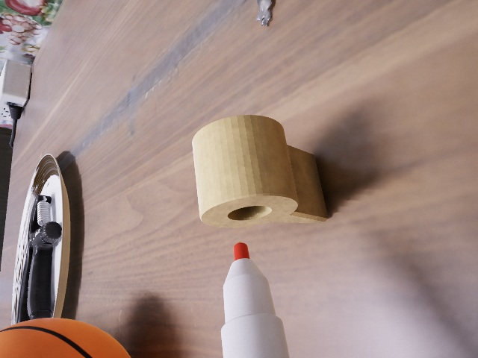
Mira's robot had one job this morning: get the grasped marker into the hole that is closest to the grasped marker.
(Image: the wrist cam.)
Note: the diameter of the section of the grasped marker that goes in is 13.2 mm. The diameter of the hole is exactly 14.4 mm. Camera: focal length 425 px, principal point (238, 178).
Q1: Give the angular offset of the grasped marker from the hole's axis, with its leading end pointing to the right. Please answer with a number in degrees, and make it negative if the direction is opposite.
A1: -1

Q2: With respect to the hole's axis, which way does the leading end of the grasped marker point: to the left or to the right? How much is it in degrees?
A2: Left, 1°

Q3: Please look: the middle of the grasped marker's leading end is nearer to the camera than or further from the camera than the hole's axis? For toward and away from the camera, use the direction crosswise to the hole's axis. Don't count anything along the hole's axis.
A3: Nearer

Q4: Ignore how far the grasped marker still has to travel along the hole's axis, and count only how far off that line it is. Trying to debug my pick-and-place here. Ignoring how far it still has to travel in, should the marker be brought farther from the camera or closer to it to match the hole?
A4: Farther

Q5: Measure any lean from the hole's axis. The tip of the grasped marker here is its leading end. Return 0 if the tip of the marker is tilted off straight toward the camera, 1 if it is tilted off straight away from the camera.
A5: 1

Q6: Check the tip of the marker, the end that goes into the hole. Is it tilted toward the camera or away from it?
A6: Away from it

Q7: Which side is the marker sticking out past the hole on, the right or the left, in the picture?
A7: left

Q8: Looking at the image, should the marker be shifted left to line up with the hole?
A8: No
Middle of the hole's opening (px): (249, 213)
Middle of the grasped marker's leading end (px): (239, 241)
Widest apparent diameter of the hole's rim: 44 px
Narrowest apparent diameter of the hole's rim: 13 px
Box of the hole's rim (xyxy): [227, 205, 271, 220]
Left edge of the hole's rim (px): (227, 216)
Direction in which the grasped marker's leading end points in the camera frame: [-0.12, -0.73, 0.67]
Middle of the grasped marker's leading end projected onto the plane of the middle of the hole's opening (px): (235, 211)
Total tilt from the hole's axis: 20°
